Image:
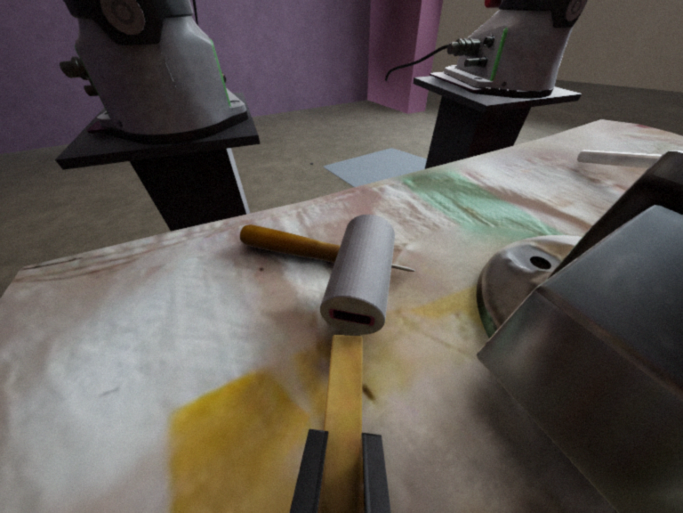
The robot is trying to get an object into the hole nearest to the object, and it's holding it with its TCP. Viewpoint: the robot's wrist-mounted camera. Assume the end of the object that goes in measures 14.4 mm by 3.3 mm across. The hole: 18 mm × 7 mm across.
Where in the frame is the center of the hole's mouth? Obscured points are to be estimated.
(351, 317)
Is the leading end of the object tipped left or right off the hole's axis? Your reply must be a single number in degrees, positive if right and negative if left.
-9
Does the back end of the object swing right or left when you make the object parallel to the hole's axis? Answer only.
Left
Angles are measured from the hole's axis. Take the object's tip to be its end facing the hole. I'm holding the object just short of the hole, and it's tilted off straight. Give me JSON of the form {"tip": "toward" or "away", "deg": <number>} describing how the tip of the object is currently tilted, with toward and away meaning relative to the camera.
{"tip": "toward", "deg": 8}
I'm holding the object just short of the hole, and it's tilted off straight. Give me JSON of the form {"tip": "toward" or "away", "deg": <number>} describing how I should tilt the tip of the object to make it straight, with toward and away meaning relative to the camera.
{"tip": "away", "deg": 8}
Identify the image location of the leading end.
(347, 335)
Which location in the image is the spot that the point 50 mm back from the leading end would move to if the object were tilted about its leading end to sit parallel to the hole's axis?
(316, 477)
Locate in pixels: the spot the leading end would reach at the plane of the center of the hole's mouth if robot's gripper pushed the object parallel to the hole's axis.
(351, 319)
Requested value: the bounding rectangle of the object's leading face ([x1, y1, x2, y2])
[332, 333, 362, 338]
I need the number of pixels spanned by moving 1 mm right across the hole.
2.1
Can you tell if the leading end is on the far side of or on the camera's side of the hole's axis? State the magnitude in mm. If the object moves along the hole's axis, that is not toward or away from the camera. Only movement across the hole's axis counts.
Far side, 1.9 mm
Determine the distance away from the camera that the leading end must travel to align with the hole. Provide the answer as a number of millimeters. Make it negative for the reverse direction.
-1.9
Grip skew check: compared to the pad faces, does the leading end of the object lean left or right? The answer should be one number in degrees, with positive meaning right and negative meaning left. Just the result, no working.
-2
